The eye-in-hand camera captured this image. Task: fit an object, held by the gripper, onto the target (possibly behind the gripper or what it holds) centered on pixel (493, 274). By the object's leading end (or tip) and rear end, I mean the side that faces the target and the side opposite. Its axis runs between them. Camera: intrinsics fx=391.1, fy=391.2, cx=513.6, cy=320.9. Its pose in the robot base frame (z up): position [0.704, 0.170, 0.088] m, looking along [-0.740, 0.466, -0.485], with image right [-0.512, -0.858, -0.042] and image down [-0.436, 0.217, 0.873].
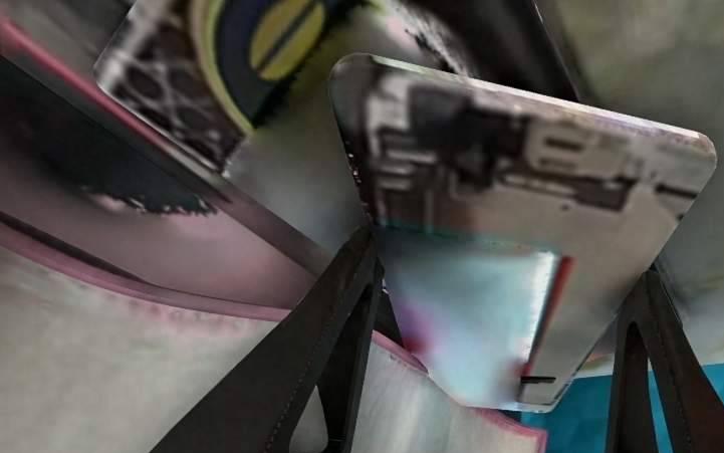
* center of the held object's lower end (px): [494, 318]
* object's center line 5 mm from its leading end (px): [493, 330]
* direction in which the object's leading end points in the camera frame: [0.04, -0.84, 0.54]
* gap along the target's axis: 14 mm
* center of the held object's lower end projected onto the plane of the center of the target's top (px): [497, 286]
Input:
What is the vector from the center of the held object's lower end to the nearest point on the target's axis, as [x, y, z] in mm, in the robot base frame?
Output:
[7.4, -3.1, 0.0]
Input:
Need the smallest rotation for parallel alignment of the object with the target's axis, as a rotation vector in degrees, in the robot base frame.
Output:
[-2, -3, 0]
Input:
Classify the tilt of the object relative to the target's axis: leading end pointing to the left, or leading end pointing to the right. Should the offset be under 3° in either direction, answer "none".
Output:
none
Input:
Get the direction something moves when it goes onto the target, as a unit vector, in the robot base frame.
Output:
[0.00, 0.00, -1.00]
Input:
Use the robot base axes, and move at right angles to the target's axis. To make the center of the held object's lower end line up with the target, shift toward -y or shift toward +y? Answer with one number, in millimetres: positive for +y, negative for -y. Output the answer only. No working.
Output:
-3
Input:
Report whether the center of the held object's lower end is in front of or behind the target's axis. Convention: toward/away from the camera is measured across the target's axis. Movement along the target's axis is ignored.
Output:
behind
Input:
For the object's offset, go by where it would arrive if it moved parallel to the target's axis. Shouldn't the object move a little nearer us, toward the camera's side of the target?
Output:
Yes
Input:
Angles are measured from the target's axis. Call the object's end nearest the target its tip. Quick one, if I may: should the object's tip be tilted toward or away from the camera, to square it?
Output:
Toward
